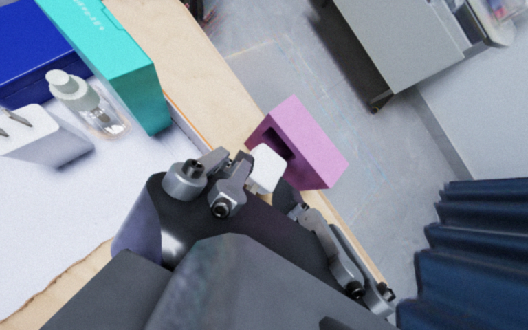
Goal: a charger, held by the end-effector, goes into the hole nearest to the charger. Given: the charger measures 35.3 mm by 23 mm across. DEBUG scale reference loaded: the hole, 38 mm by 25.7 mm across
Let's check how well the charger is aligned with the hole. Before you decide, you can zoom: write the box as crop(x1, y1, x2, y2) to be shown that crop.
crop(220, 100, 340, 220)
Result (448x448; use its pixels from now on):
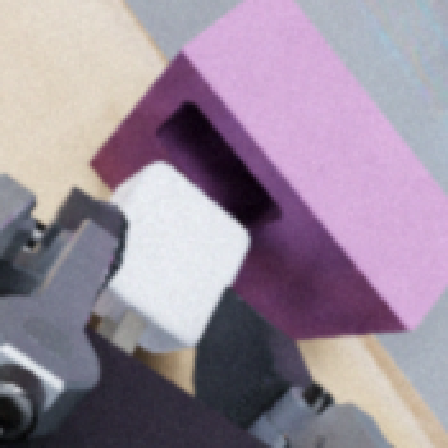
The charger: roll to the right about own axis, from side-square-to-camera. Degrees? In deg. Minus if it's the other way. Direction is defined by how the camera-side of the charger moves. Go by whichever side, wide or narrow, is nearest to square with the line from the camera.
20
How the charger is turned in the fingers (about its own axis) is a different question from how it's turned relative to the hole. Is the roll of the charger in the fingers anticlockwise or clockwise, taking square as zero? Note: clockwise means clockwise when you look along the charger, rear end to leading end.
Clockwise
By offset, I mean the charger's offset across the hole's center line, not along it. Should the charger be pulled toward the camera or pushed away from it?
pulled
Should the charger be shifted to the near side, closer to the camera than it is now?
Yes
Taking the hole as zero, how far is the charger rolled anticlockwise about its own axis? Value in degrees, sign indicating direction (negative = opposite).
-5
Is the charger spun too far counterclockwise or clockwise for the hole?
Clockwise
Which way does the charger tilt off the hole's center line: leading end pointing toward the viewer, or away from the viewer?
Away
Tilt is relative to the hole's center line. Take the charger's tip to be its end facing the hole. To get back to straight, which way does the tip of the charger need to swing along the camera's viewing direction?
Toward the camera
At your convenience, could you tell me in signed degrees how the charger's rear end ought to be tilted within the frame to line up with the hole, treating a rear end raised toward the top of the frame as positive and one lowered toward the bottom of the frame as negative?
+16°
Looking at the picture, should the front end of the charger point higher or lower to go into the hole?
lower
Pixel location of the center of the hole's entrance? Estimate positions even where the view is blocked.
(216, 172)
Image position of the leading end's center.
(188, 205)
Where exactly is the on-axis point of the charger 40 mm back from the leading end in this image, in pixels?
(121, 326)
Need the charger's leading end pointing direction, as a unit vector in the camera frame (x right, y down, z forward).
[0.43, -0.77, 0.47]
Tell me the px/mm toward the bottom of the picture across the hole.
3.8
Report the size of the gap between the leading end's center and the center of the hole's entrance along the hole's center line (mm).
7.0 mm
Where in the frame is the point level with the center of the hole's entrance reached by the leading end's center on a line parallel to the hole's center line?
(205, 190)
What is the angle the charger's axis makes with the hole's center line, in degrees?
17°
